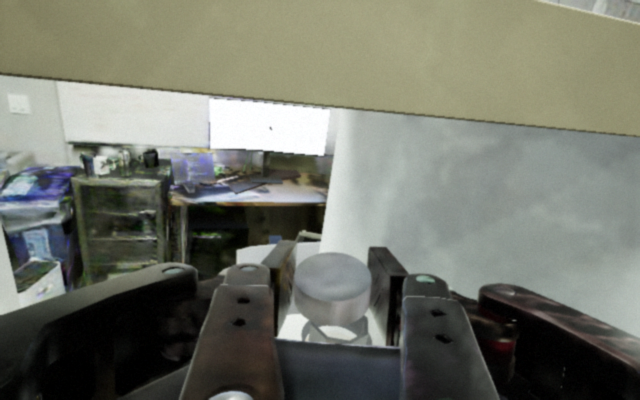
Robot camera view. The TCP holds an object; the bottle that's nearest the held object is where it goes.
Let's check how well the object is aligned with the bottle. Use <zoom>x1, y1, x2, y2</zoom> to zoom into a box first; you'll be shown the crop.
<zoom>270, 270, 390, 390</zoom>
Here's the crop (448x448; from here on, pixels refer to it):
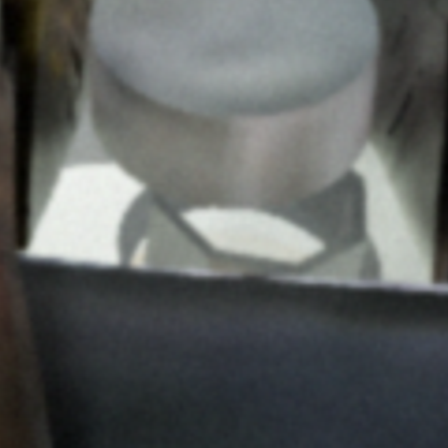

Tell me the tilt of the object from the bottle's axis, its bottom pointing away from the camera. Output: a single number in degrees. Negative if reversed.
6

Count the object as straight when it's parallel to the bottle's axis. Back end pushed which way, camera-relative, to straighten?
Away from the camera.

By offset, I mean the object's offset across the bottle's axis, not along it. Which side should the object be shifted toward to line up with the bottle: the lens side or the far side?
the lens side

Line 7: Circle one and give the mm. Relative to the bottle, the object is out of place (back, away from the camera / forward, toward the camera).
Back, away from the camera, 1.9 mm

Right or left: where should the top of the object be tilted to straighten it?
right

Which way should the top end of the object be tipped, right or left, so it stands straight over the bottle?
It should be tipped right.
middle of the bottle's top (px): x=261, y=190
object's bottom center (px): x=231, y=104
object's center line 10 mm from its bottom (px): x=233, y=23
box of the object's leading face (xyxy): [90, 16, 372, 211]
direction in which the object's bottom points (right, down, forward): [-0.01, 0.90, 0.44]
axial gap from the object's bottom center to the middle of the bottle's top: 7.9 mm
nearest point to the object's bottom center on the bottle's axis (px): x=273, y=125
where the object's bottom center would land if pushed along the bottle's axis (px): x=220, y=168
